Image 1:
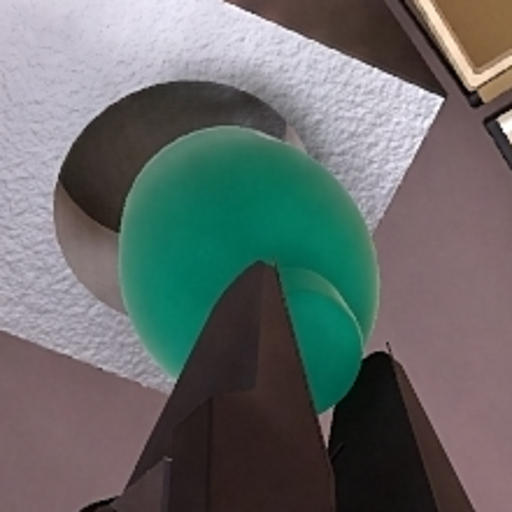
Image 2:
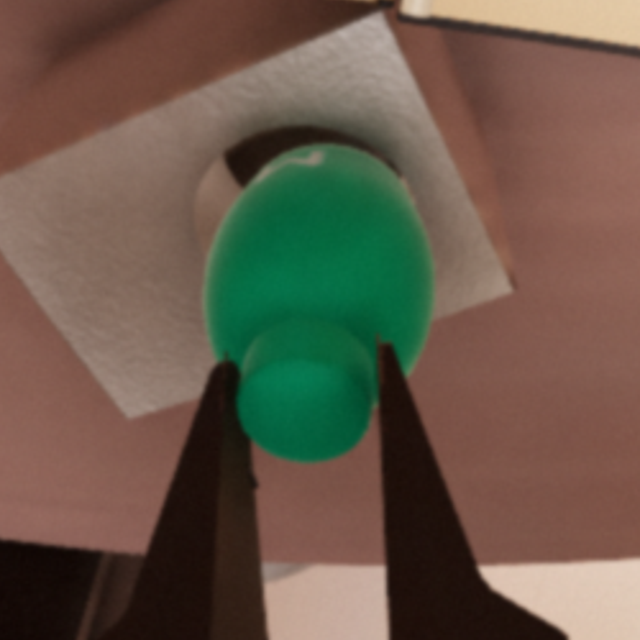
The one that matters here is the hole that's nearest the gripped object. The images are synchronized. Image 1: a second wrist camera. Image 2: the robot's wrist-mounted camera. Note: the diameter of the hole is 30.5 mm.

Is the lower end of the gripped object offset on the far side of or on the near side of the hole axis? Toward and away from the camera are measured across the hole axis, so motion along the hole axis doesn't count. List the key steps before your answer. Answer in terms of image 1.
Image 1: leading end at (220, 220), hole at (186, 205)
Image 2: leading end at (328, 221), hole at (305, 225)
Let g be the gap along the axis, d the offset away from image 1's camera, and s the offset to the right in image 1
s ≈ 3.4 mm
In image 1 it looks 2.7 mm out along the axis: 0.39 g + 0.92 d - 0.02 s = 2.7
In image 2 it looks -0.9 mm out along the axis: 0.55 g + 0.26 d - 0.79 s = -0.9
Solving: g = 2.3 mm, d = 2.0 mm
So: far side

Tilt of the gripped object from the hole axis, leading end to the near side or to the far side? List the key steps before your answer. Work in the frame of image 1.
If it were straight, the gripped object would be seen about 24° from end-on
It's seen about 21° from end-on
Its back end leans 24 - 21 = 3° to the near side, so its leading end points to the far side
So: far side

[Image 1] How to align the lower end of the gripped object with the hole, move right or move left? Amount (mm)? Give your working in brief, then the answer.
Leading end at (220, 220), hole at (186, 205)
Gap along the axis ≈ 2.3 mm
Pushed straight in, it lands at (218, 213)
Its miss has a component of 29.4 px right
Scale that way ≈ 8.65 px/mm
Offset = 29.4 / 8.65 = 3.4 mm
So: 3.4 mm left
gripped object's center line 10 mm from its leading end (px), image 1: (236, 249)
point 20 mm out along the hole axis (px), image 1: (203, 278)
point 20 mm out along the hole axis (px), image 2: (294, 317)
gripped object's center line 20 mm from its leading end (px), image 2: (318, 301)
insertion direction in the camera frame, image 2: [0.01, -0.45, 0.89]
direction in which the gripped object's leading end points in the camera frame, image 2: [0.02, -0.35, 0.93]
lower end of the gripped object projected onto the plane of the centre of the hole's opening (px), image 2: (329, 212)

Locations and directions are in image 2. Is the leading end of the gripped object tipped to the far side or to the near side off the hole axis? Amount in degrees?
6° to the far side

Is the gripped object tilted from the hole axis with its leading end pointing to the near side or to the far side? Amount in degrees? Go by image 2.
6° to the far side
